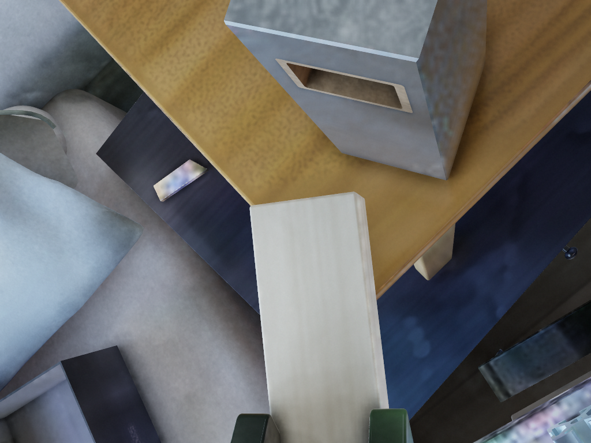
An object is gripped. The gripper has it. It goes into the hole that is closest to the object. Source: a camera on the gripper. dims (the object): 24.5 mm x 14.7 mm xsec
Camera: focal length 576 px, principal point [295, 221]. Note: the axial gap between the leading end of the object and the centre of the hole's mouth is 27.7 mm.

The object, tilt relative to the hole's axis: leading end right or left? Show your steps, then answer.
Leading end at [308, 201]
50 mm back along its center line: [332, 420]
If it were straight, that would be at [241, 407]
The difference has a component of 89.8 px right
At about 4.4 px/mm, that's 89.8 / 4.4 = 20.4 mm
Its tail end leans asin(20.4 / 50) = 24° that way, so its leading end points left
Final answer: Left
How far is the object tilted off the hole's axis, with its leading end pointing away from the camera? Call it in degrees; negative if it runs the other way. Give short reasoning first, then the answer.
If it were straight, the object would be seen about 86° from end-on
It's seen about 84° from end-on
Its tail end leans 86 - 84 = 2° toward the camera, so its leading end points away from the camera
Final answer: 2
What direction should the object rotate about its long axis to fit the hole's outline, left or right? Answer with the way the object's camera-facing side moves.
Left
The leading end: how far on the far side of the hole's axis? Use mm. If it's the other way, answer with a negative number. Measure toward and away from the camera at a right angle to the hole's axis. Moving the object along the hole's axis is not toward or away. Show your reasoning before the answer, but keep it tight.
Leading end at [308, 201], hole at [345, 86]
Gap along the axis ≈ 27.7 mm
Pushed straight in, it lands at [345, 89]
Its miss has a component of 2.9 px away from the camera
Scale that way ≈ 1.22 px/mm
Offset = 2.9 / 1.22 = 2.4 mm
Final answer: 2.4
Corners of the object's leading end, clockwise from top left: [248, 205], [355, 190], [364, 197], [267, 210]
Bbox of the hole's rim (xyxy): [285, 62, 403, 109]
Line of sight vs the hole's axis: 74°
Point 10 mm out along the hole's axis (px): [332, 127]
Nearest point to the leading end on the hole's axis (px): [308, 200]
